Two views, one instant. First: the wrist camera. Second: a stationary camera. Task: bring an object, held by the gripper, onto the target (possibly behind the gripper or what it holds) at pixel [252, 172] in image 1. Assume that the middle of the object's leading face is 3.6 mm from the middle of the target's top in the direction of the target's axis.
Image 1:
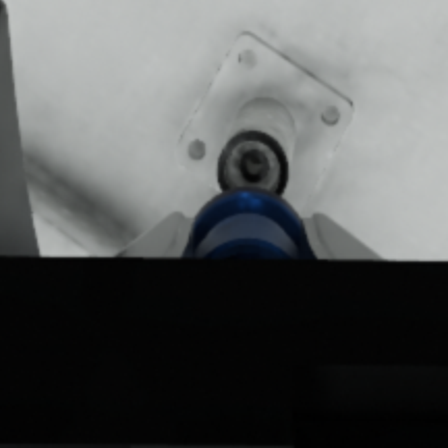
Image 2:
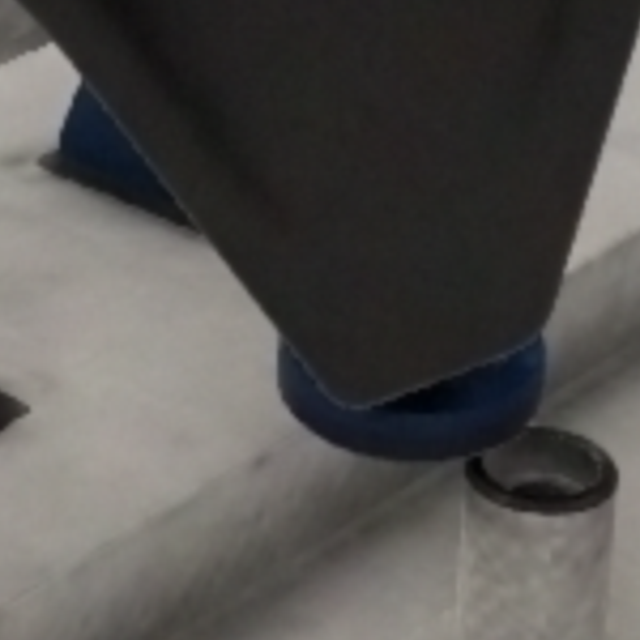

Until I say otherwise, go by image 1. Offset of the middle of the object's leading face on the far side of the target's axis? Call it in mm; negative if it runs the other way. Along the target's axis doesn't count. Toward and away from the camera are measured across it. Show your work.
Image 1: leading end at (246, 257), target at (252, 172)
Image 2: leading end at (409, 388), target at (541, 463)
Let g be the gap along the axis, d the offset away from image 1's camera, and s the offset to the right in image 1
s ≈ 1.8 mm
In image 1 it looks 7.9 mm out along the axis: 0.3 g + 0.95 d - 0.02 s = 7.9
In image 2 it looks 3.4 mm out along the axis: 0.86 g + 0.16 d - 0.49 s = 3.4
Solving: g = 3.6 mm, d = 7.2 mm
Final answer: 7.2
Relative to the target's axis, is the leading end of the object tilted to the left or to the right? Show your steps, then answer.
Leading end at (246, 257)
10 mm back along its center line: (246, 294)
If it were straight, that would be at (237, 294)
The difference has a component of 8.6 px to the right
At about 9.69 px/mm, that's 8.6 / 9.69 = 0.9 mm
Its rear end leans asin(0.9 / 10) = 5° that way, so its leading end points to the left
Final answer: Left
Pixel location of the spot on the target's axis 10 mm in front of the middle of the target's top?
(243, 202)
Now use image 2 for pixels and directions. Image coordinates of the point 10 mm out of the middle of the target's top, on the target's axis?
(552, 299)
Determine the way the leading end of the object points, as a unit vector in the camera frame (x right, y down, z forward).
[-0.02, 0.91, 0.42]
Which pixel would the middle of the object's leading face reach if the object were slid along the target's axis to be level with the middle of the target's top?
(406, 446)
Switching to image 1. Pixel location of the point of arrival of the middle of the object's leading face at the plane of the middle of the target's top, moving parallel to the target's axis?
(249, 244)
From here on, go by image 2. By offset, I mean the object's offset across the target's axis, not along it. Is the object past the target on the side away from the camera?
Yes
